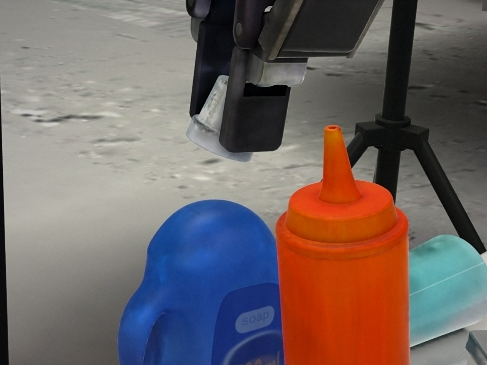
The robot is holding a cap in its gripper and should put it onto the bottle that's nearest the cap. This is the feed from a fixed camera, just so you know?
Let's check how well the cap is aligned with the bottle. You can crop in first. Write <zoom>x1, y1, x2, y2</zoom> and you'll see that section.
<zoom>130, 70, 300, 240</zoom>
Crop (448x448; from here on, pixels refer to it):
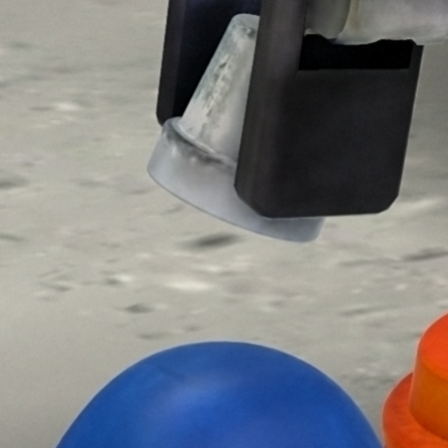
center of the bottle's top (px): (213, 355)
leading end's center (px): (231, 203)
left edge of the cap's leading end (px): (145, 169)
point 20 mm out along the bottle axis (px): (219, 222)
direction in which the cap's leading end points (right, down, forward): [-0.38, 0.89, 0.24]
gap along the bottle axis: 24.2 mm
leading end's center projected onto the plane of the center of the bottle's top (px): (223, 366)
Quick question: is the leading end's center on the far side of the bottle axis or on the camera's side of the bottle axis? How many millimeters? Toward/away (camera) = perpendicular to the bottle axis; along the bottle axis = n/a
camera's side, 3.7 mm
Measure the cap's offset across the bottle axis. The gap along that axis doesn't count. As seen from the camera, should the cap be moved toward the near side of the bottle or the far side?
far
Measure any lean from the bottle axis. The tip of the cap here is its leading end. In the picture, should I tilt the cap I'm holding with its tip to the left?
No
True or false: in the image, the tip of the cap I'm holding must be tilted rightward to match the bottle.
True
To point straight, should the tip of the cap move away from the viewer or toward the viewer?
away
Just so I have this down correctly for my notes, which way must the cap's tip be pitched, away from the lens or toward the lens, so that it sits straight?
Away
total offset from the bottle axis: 4.1 mm
